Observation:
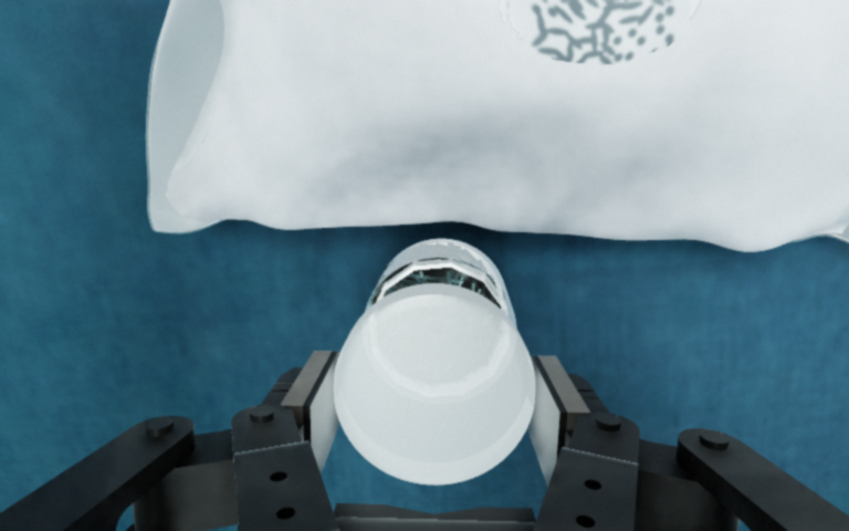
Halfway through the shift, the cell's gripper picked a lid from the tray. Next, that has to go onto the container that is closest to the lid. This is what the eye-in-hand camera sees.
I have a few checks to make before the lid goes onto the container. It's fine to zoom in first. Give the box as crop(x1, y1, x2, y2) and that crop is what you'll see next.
crop(250, 120, 590, 460)
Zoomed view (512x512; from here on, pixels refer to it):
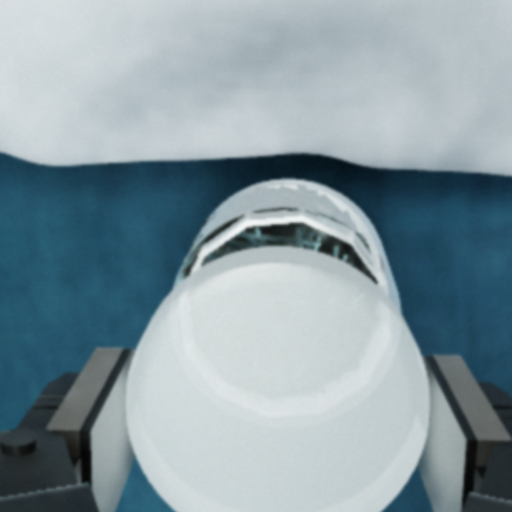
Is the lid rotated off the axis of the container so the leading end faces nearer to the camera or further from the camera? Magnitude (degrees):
3° further
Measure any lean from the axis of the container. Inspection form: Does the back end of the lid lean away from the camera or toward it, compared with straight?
The back end leans 3° toward the camera.
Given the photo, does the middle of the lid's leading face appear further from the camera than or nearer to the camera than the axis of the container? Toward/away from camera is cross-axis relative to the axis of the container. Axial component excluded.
further
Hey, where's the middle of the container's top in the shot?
(284, 319)
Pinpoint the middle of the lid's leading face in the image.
(277, 385)
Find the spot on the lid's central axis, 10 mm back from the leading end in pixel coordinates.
(277, 406)
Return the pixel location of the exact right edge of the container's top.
(391, 329)
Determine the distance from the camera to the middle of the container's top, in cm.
18.3 cm
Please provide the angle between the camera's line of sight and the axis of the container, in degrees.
20
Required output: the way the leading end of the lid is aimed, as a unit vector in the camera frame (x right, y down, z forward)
[0.02, -0.17, 0.98]
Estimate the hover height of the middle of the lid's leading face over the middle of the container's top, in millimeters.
28
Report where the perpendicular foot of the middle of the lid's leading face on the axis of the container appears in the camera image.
(280, 370)
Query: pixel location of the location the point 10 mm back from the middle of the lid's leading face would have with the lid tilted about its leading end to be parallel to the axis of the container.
(275, 409)
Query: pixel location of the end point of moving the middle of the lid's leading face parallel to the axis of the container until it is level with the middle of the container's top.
(282, 332)
